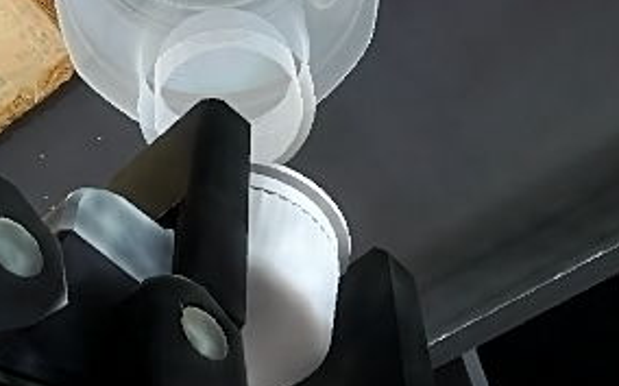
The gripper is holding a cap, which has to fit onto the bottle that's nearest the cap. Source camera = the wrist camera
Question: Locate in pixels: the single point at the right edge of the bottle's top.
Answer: (303, 105)

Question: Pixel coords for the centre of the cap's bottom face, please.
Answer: (243, 236)

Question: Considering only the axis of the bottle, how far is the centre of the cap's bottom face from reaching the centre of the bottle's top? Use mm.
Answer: 28 mm

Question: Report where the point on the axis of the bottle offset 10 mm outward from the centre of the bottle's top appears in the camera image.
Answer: (232, 149)

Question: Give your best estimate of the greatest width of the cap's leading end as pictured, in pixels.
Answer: 213

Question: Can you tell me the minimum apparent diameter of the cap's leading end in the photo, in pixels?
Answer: 154

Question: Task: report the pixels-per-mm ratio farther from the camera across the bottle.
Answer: 5.9

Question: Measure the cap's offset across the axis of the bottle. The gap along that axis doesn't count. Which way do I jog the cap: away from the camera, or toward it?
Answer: toward

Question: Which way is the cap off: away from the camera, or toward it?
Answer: away

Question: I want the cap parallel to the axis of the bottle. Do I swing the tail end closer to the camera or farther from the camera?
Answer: closer

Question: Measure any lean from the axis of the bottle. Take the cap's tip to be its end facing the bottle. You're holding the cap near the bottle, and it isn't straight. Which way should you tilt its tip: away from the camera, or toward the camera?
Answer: away

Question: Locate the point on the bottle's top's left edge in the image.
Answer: (154, 123)

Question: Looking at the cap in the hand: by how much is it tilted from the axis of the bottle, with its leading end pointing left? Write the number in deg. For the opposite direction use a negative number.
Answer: -13.0

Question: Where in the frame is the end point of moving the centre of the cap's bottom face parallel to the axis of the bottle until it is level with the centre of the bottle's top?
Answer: (230, 126)

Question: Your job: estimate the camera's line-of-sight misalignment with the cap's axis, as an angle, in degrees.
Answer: 43.3
